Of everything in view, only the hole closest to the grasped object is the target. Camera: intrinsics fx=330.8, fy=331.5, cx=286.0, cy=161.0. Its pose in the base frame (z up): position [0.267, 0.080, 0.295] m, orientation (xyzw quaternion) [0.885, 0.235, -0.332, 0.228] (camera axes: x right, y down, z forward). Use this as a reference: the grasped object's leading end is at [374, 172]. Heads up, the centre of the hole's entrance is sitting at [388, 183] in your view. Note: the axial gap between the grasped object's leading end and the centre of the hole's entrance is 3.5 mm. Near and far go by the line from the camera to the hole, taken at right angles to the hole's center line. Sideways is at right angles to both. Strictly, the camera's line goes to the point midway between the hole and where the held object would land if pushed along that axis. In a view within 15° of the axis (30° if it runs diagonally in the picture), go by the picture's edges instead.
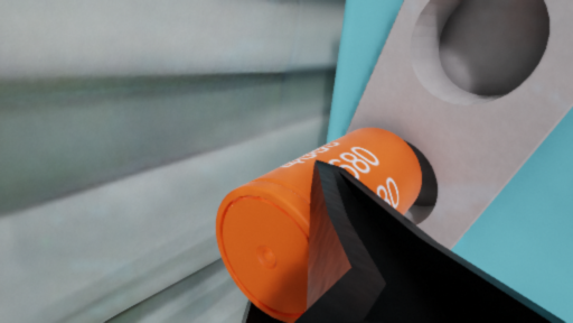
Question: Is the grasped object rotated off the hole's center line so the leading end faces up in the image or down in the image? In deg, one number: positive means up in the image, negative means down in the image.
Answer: 5
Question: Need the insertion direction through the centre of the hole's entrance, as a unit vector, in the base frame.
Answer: [0.00, 0.00, -1.00]
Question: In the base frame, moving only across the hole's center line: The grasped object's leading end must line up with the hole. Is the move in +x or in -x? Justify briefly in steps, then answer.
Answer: Move down in the image ≈ 7.9 mm, along [0.89, -0.45, 0.00]
Move away from the camera ≈ -1.7 mm, along [-0.45, -0.89, 0.00]
x: 7.9 × 0.89 + -1.7 × -0.45 = 7.8 mm
=> +x
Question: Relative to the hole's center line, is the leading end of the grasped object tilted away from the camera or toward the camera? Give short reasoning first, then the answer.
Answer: If it were straight, the grasped object would be seen about 35° from end-on
It's seen about 30° from end-on
Its back end leans 35 - 30 = 5° toward the camera, so its leading end points away from the camera
=> away
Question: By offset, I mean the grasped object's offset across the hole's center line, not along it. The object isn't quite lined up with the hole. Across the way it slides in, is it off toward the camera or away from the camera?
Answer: away
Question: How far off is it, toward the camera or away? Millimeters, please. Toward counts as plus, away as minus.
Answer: -1.7 mm
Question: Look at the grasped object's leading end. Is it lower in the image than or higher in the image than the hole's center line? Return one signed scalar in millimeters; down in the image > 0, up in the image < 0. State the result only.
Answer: -7.9
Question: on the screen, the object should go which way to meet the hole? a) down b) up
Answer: a
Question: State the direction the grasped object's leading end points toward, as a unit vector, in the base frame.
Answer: [-0.12, -0.04, -0.99]
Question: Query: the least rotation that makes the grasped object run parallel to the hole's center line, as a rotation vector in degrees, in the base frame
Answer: [2, -7, 0]
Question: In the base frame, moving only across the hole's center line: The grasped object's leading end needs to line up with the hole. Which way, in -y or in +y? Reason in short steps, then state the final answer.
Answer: Move down in the image ≈ 7.9 mm, along [0.89, -0.45, 0.00]
Move away from the camera ≈ -1.7 mm, along [-0.45, -0.89, 0.00]
y: 7.9 × -0.45 + -1.7 × -0.89 = -2.0 mm
=> -y
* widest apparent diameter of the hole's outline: 98 px
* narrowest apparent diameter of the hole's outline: 81 px
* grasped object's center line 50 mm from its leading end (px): [322, 213]
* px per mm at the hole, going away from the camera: 1.7
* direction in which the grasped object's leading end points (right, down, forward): [0.60, -0.29, 0.75]
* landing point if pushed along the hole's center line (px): [377, 170]
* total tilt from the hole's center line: 7°
